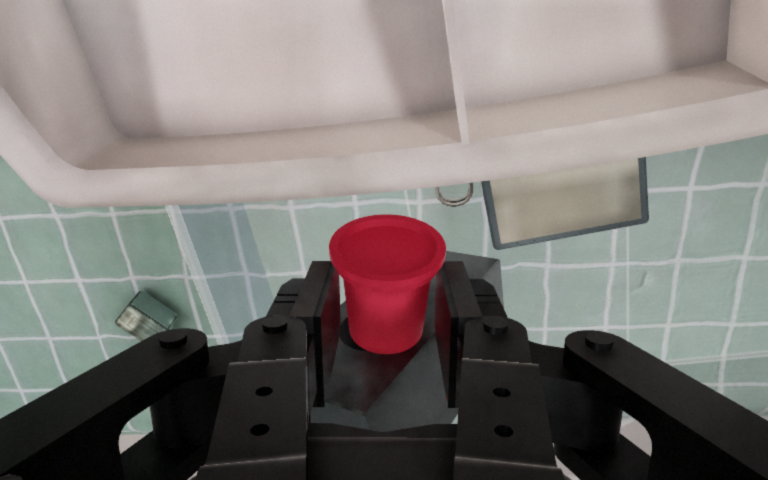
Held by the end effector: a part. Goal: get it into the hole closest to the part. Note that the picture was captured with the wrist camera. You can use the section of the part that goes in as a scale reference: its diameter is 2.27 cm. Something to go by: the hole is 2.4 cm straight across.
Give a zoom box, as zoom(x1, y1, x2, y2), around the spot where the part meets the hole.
zoom(260, 180, 510, 430)
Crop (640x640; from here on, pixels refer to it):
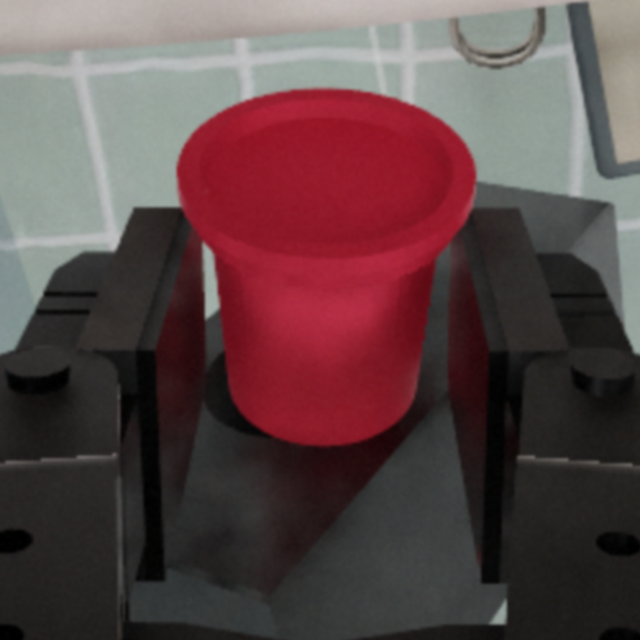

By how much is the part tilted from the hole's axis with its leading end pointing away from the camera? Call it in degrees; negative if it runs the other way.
+9

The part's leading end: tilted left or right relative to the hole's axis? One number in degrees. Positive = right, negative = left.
-9

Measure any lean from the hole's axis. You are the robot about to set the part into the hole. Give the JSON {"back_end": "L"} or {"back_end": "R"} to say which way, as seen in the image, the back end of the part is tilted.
{"back_end": "R"}

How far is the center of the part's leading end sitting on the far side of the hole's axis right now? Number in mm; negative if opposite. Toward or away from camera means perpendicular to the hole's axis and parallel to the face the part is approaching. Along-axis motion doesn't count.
-7.2
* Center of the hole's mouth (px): [303, 372]
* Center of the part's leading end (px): [322, 391]
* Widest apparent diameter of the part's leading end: 178 px
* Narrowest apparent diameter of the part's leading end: 123 px
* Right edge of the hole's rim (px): [405, 352]
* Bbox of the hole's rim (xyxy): [201, 315, 406, 437]
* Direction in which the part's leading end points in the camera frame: [-0.01, 0.83, 0.56]
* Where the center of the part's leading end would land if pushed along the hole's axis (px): [325, 405]
